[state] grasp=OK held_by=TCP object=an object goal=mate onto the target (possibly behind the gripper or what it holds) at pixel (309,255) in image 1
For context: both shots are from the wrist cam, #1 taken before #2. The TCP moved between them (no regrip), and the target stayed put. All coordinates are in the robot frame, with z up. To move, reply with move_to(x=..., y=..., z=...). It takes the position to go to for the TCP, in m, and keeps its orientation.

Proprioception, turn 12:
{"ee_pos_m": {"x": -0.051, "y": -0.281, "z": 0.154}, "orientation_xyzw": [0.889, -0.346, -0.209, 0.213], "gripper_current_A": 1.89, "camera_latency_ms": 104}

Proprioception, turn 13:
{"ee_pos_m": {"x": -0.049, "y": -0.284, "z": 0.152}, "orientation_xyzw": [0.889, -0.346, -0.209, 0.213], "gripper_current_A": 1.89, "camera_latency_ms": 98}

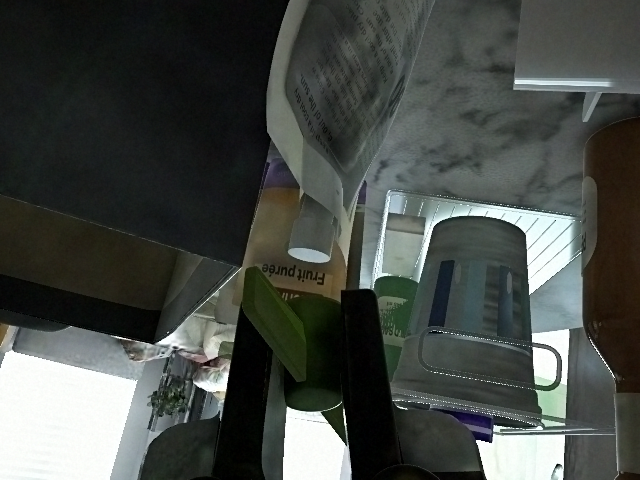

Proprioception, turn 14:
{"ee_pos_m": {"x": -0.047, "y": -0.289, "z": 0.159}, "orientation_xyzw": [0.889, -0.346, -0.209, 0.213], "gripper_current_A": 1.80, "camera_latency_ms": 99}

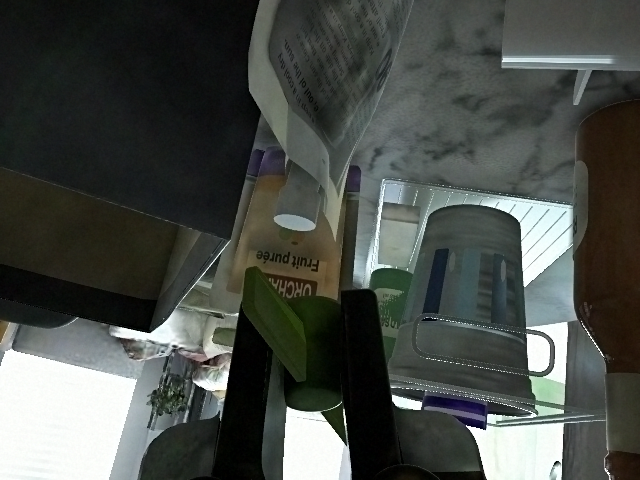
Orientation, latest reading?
[0.889, -0.346, -0.209, 0.213]
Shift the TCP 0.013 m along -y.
move_to(x=-0.047, y=-0.302, z=0.159)
